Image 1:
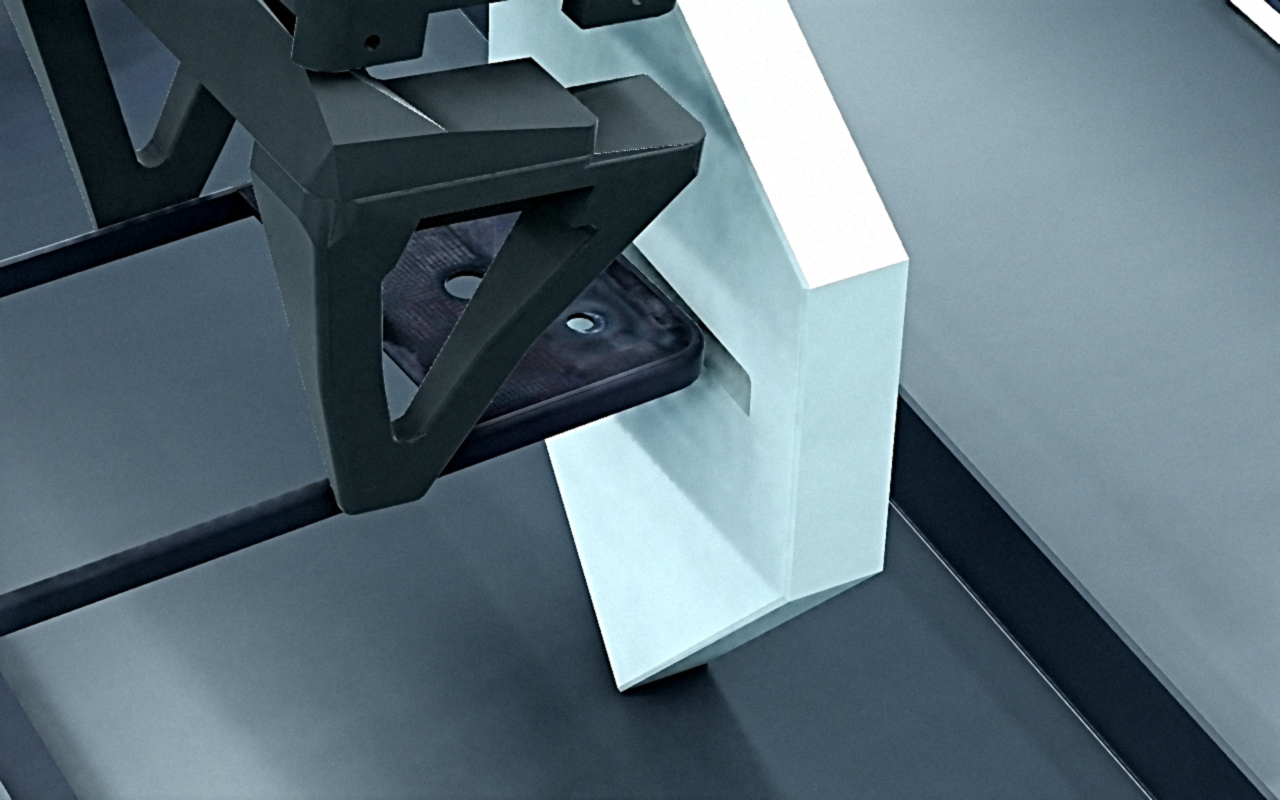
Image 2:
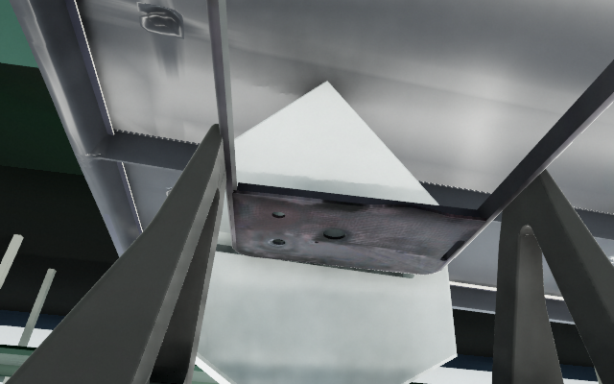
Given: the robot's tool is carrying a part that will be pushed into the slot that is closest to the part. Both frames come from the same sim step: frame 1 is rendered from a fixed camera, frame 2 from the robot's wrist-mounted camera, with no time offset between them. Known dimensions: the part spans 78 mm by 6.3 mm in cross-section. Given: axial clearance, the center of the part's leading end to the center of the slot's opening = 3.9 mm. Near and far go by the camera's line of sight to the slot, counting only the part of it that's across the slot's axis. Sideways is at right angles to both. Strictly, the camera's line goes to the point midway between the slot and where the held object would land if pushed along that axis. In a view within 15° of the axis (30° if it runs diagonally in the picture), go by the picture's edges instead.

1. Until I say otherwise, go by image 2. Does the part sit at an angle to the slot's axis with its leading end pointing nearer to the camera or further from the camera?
further

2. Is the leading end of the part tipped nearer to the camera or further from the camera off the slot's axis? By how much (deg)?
3° further

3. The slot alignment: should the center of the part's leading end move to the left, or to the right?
left

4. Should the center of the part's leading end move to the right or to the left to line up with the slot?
left

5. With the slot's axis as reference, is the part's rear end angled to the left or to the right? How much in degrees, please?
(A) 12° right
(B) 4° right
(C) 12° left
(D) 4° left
D

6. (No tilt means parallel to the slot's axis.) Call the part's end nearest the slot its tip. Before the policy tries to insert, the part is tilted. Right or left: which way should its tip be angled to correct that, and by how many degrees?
Left, 4 degrees

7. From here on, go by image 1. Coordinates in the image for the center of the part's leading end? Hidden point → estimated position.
[593, 236]

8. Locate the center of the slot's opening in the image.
[633, 263]

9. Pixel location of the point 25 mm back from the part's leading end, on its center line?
[464, 280]

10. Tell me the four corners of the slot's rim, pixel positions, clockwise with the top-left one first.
[524, 118], [751, 377], [749, 417], [523, 158]

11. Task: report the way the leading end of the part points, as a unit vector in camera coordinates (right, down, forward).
[0.84, -0.30, 0.45]

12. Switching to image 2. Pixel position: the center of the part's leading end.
[335, 259]

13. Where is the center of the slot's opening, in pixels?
[316, 255]

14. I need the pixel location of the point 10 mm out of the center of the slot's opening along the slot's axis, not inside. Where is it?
[321, 244]

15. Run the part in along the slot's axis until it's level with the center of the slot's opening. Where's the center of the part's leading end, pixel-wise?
[333, 263]

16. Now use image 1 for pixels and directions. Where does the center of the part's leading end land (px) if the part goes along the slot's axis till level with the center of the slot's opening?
[614, 230]

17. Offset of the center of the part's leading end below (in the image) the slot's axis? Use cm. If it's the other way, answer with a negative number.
-0.61

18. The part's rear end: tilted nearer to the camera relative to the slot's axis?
yes

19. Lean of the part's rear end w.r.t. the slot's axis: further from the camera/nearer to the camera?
nearer
